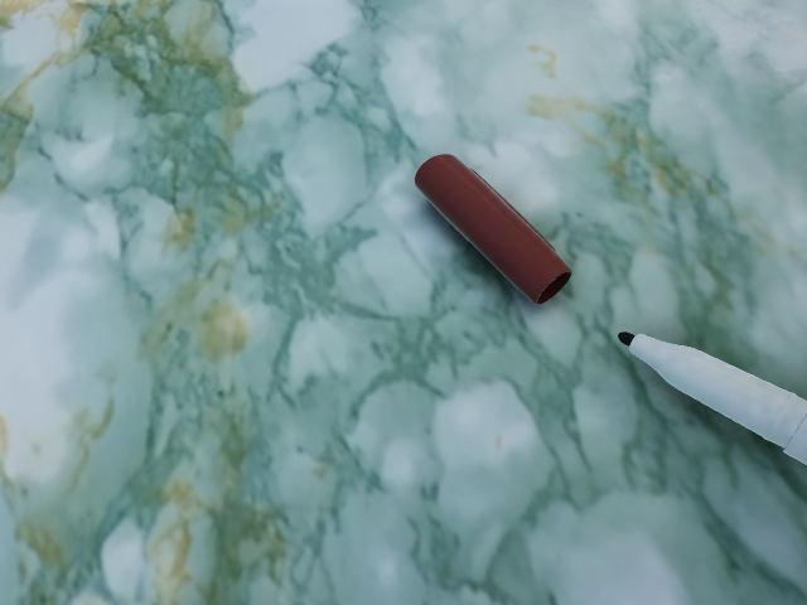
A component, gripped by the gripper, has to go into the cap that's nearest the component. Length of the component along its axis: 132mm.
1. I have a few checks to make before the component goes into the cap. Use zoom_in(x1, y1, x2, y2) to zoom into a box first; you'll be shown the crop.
zoom_in(507, 210, 807, 510)
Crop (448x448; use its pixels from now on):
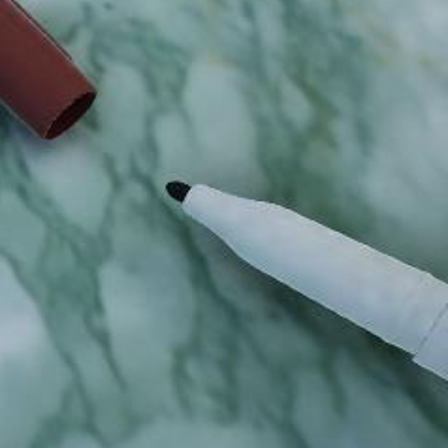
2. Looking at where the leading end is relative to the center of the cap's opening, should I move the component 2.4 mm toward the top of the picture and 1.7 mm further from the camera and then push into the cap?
No. That move goes the wrong way. Swing the component's back end 17 degrees toward the bottom of the picture and 9 degrees further from the camera, pivoting on its leading end. Move the component 2.4 mm toward the bottom of the picture and 1.7 mm further from the camera. Then push it straight in.
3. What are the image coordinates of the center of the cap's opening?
x=70, y=115
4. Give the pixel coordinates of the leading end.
x=166, y=184
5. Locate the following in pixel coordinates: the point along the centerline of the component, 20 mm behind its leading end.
x=319, y=262
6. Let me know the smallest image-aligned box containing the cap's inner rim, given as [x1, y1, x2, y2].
[46, 91, 95, 139]
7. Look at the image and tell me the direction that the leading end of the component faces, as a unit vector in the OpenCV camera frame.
[-0.69, -0.43, 0.57]
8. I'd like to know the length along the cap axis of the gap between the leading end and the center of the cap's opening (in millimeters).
16.2
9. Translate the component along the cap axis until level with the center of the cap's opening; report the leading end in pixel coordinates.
x=80, y=101
